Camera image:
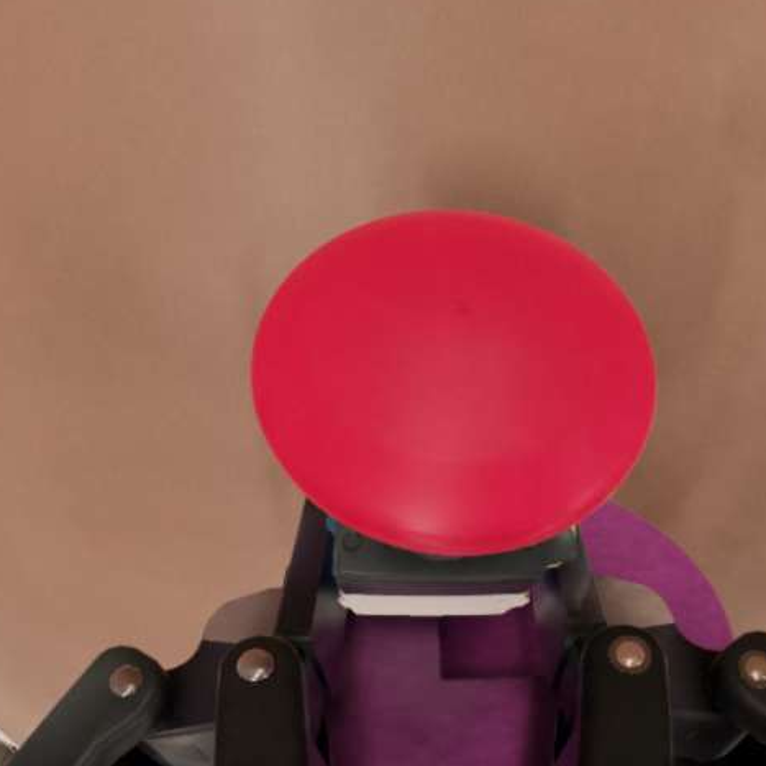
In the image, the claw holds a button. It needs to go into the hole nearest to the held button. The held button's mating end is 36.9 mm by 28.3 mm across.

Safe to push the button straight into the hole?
No. Tilt the button's back end 5 degrees left and 28 degrees farther from the camera, pivoting on its leading end. Shift the button 24.1 mm right and 7.9 mm closer to the camera. Then push it straight in.
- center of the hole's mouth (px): (525,617)
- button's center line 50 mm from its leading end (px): (442,461)
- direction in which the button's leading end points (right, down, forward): [0.02, 0.54, 0.84]
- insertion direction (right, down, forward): [-0.01, 0.87, 0.49]
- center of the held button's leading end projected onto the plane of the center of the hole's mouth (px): (427,574)
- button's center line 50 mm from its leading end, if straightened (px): (443,352)
